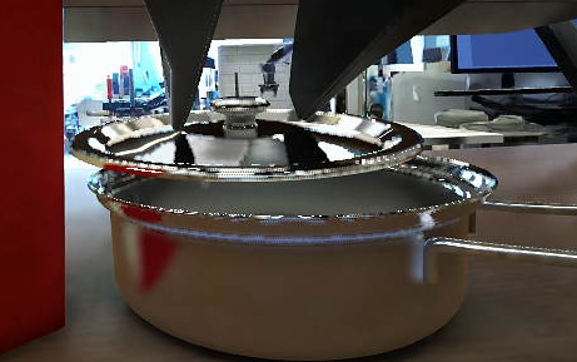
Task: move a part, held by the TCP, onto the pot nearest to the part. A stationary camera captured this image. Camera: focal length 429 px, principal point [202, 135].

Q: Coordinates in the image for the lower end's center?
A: [240, 141]

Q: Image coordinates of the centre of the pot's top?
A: [276, 167]

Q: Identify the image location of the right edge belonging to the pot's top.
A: [473, 164]

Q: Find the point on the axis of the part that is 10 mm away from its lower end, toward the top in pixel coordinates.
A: [239, 108]

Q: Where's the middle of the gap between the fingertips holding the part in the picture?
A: [238, 108]

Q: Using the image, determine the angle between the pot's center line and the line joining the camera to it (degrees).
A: 81°

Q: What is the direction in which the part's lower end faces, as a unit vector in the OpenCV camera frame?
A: [0.02, 0.98, 0.18]

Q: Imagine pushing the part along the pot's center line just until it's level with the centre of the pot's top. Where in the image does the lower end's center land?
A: [240, 161]

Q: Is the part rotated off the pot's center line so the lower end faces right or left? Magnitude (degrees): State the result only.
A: Left, 1°

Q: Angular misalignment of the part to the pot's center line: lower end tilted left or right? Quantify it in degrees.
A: Left, 1°

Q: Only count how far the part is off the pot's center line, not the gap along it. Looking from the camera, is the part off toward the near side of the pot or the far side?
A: Far side

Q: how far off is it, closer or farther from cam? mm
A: farther, 11.6 mm

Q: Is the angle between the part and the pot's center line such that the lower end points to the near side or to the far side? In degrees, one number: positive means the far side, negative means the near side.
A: 6
